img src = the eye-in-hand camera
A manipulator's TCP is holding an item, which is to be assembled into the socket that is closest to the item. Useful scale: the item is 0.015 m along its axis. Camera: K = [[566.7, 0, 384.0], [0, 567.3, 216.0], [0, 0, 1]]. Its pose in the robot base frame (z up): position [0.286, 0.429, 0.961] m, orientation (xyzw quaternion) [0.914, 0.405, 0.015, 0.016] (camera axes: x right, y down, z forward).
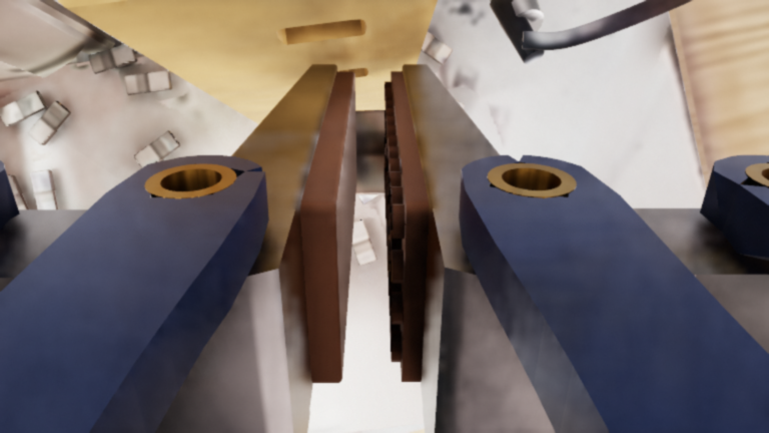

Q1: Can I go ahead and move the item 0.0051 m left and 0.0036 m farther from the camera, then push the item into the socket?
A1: Not yet. Swing the item's back end 6.0° right and 4.2° farther from the camera, pivoting on its leading end. Then make that move, and slide it straight in.
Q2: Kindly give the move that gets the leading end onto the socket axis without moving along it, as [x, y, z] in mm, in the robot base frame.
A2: [-3.0, -4.3, -3.5]
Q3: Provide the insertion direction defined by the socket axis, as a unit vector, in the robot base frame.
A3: [-0.82, 0.57, 0.00]
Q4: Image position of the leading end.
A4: (368, 111)
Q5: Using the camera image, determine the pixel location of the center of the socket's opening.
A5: (336, 75)
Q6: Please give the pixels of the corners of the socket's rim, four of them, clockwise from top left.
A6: (301, 75), (368, 67), (368, 76), (306, 84)
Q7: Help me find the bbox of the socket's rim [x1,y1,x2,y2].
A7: [301, 67, 368, 84]
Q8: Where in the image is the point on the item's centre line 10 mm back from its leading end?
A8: (370, 165)
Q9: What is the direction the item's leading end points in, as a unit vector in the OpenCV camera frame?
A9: [-0.03, -1.00, 0.03]
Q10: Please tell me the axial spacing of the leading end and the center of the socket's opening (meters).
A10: 0.0079
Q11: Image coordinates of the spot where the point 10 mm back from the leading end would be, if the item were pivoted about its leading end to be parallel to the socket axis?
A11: (375, 165)
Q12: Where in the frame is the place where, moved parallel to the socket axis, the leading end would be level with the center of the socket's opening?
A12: (363, 68)
